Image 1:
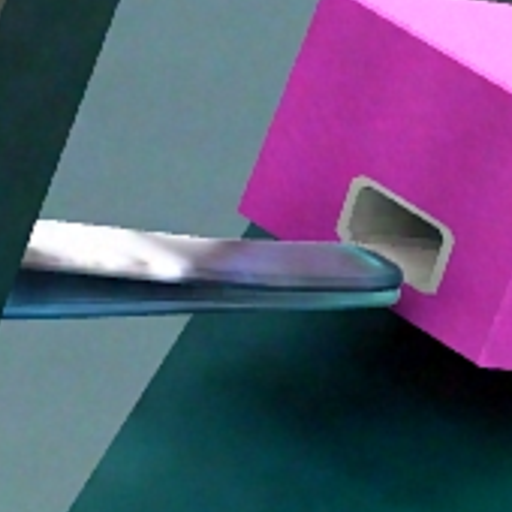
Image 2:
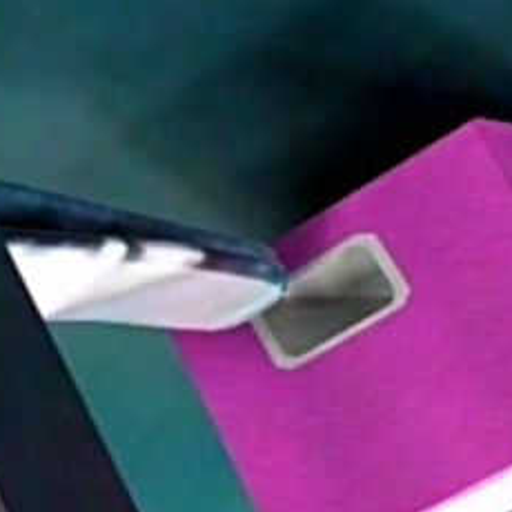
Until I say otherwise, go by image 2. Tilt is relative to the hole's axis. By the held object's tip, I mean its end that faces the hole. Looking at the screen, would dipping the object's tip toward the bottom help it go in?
No

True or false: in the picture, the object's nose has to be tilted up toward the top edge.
True

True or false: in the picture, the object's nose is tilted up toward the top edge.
False

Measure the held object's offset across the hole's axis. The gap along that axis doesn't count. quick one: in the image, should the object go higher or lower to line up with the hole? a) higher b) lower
b

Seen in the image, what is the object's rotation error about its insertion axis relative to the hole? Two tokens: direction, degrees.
anticlockwise 2.5

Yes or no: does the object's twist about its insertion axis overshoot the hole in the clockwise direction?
No

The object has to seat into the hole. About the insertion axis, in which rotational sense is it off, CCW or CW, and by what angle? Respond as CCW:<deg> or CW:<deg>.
CCW:2.5

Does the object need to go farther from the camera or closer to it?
Closer to the camera, by 4 mm.
